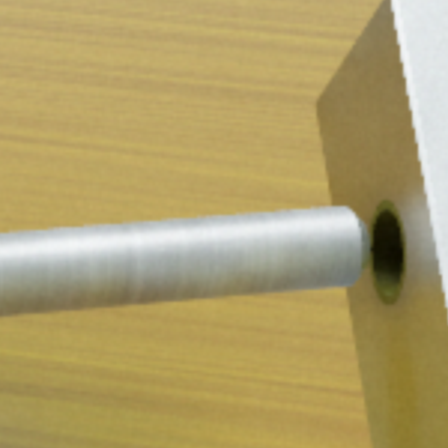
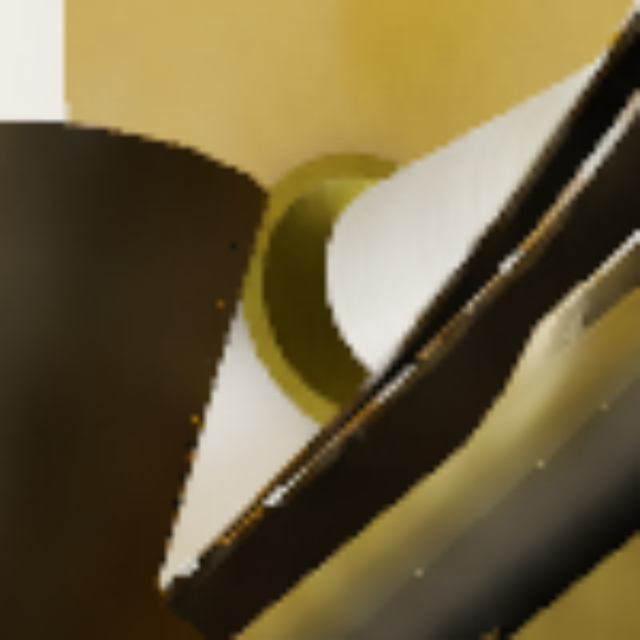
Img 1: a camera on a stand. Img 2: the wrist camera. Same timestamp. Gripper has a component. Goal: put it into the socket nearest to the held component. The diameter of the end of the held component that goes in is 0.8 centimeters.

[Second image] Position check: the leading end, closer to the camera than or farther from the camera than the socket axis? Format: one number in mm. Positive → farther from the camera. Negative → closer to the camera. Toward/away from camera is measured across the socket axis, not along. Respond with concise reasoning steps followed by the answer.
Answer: The second image: leading end at (403, 299), socket at (366, 296)
The first image: leading end at (360, 245), socket at (387, 252)
Let g be the gap along the axis, d the offset away from the second image's camera, and s the offset downward in the second image
s ≈ 0.6 mm
In the second image it looks 1.2 mm out along the axis: 0.59 g + 0.81 d = 1.2
In the first image it looks 2.6 mm out along the axis: 0.94 g + 0.25 d + 0.25 s = 2.6
Solving: g = 2.7 mm, d = -0.5 mm
Final answer: -0.5
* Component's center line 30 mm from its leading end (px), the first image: (69, 269)
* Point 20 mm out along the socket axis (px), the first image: (192, 260)
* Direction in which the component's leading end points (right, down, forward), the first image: [0.97, -0.09, 0.22]
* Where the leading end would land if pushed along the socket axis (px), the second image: (359, 316)
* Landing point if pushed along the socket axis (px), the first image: (386, 244)
